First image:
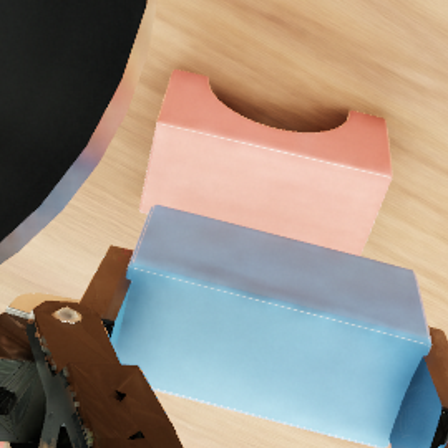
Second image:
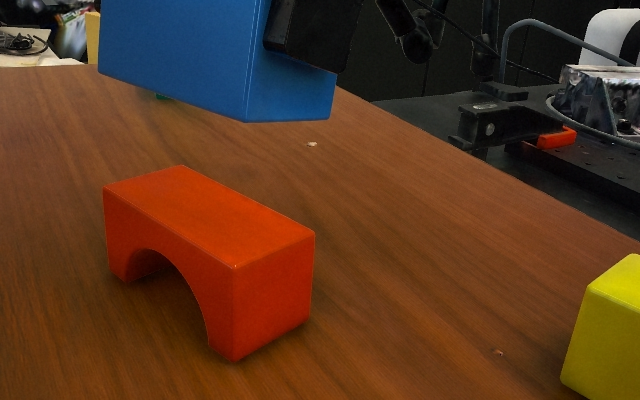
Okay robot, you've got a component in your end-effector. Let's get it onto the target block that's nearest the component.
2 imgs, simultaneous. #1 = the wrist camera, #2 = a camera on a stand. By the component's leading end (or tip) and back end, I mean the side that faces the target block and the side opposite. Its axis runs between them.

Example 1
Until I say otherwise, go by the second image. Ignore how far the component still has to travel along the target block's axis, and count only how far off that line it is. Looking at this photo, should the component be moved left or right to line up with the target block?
It should be moved left.

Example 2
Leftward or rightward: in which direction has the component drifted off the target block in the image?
Rightward

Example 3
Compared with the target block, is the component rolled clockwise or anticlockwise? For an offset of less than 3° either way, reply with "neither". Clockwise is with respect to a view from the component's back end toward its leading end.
neither

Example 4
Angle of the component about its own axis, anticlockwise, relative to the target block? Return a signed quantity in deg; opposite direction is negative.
-1

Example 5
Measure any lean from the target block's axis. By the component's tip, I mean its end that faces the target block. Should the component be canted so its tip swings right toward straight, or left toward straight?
Right

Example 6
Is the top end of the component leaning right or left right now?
Right

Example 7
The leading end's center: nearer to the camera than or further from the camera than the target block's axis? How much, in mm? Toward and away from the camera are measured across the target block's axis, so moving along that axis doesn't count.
Nearer, 3.9 mm

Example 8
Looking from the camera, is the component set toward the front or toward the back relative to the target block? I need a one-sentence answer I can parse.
It is set toward the front.

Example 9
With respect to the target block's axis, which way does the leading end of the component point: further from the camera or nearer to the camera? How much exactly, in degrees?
Nearer, 7°

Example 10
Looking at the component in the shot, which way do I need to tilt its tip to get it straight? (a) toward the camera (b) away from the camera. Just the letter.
b
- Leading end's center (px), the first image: (268, 287)
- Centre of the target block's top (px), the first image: (262, 195)
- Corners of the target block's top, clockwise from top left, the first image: (156, 121), (394, 175), (359, 264), (138, 215)
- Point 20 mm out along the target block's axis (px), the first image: (258, 243)
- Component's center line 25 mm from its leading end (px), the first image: (262, 352)
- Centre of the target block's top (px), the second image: (204, 207)
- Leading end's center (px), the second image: (207, 96)
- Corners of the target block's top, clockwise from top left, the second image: (99, 185), (181, 163), (318, 230), (235, 267)
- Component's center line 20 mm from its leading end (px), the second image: (215, 14)
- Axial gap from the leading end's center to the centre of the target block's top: 33.1 mm
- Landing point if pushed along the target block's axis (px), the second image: (207, 213)
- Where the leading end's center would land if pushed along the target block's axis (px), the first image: (274, 204)
